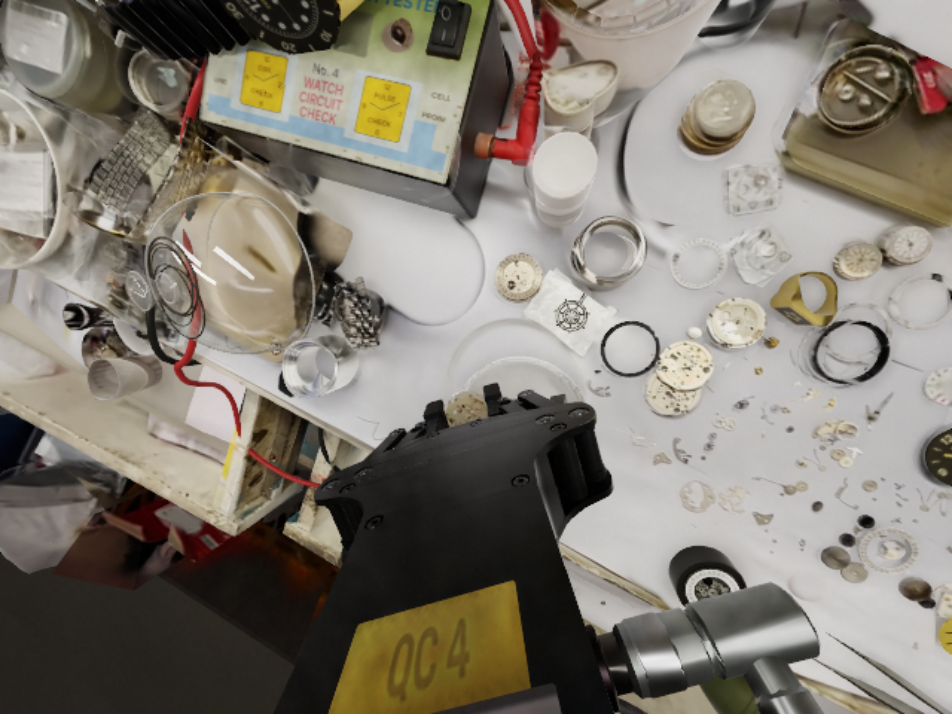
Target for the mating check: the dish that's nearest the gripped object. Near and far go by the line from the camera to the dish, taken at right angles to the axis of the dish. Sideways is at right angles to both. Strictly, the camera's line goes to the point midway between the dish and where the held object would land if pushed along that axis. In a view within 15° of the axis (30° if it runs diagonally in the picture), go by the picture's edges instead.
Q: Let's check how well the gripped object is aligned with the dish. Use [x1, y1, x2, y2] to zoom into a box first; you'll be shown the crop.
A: [310, 130, 650, 470]
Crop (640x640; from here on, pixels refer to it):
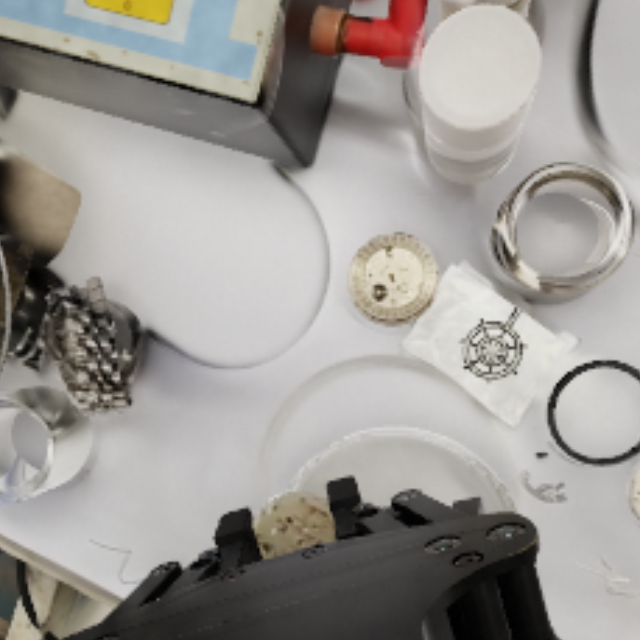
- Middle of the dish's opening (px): (393, 557)
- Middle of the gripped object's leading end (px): (300, 539)
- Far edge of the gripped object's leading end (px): (280, 580)
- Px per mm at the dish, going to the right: 3.4
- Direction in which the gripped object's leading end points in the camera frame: [0.18, -0.18, 0.97]
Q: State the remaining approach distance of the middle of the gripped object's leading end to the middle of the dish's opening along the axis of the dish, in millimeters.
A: Hard to tell from this far: roughly 17 to 38 mm. A closer look would settle it.
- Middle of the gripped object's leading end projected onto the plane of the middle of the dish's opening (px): (318, 516)
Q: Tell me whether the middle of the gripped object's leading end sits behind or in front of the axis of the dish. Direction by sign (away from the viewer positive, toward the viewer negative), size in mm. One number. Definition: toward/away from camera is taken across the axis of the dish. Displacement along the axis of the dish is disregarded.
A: -0.4
